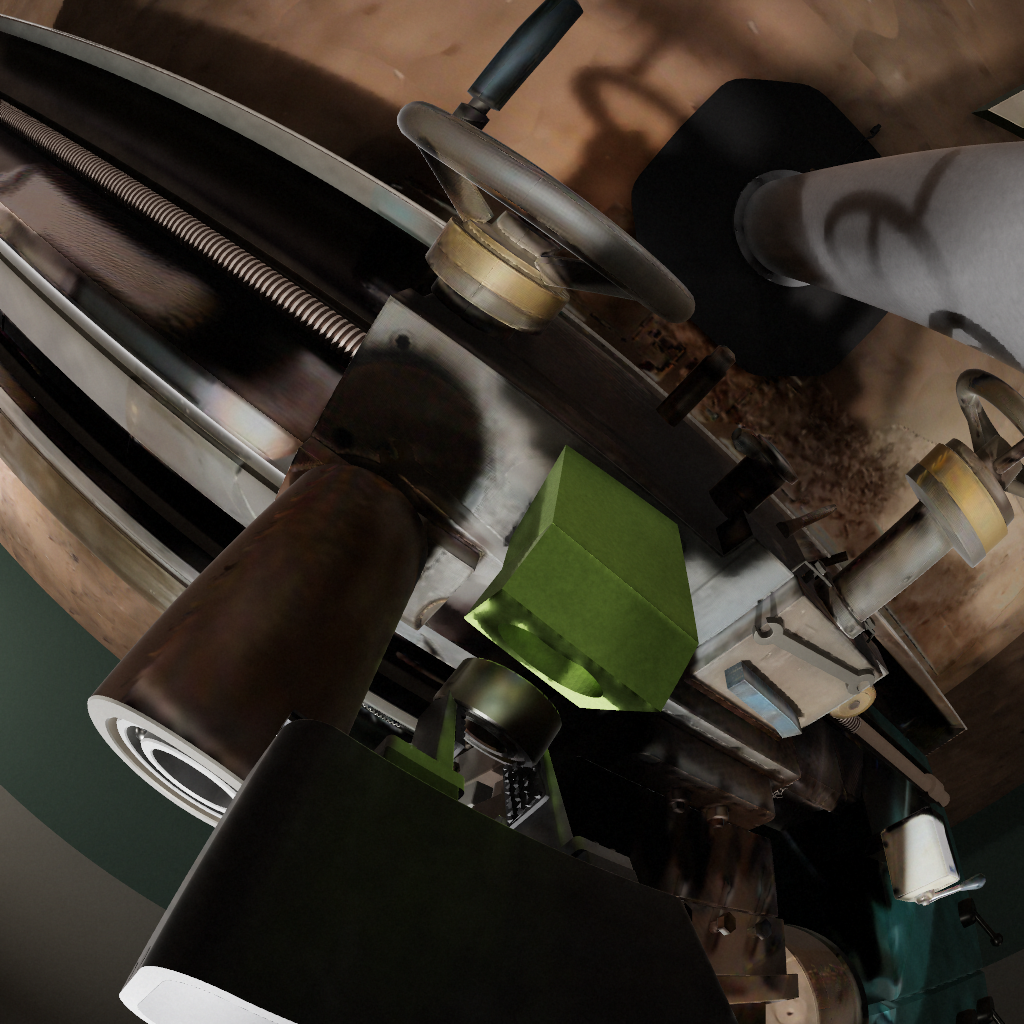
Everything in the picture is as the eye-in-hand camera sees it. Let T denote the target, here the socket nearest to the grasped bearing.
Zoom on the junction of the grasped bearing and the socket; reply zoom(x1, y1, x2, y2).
zoom(410, 540, 670, 800)
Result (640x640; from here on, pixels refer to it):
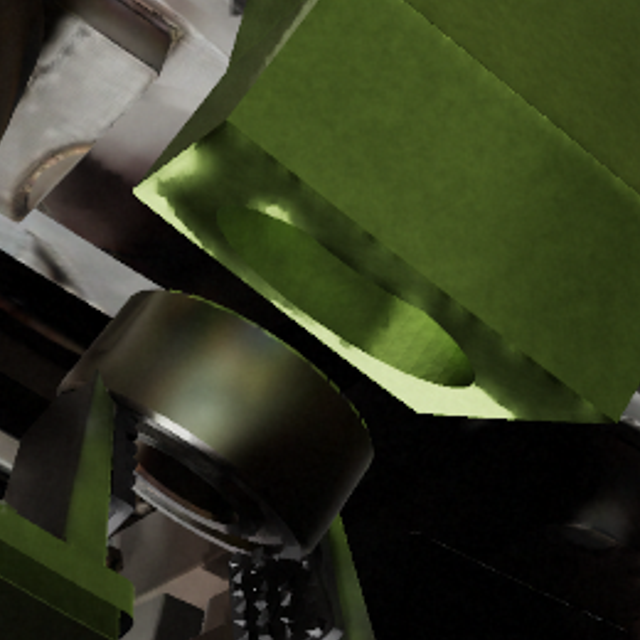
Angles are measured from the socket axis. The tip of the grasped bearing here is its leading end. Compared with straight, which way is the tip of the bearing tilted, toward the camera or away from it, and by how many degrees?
Away from the camera, 12°
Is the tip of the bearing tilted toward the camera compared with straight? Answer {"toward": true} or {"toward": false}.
{"toward": false}
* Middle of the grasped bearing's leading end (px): [248, 382]
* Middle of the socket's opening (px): [342, 301]
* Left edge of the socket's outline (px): [216, 213]
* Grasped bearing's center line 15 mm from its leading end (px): [199, 449]
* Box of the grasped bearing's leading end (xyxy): [128, 285, 376, 469]
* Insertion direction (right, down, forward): [0.58, -0.70, 0.41]
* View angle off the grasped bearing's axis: 70°
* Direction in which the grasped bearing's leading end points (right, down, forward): [0.54, -0.60, 0.59]
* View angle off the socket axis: 77°
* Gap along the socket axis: 22.2 mm
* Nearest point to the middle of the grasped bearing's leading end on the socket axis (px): [271, 401]
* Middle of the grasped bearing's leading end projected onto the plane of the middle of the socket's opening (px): [321, 281]
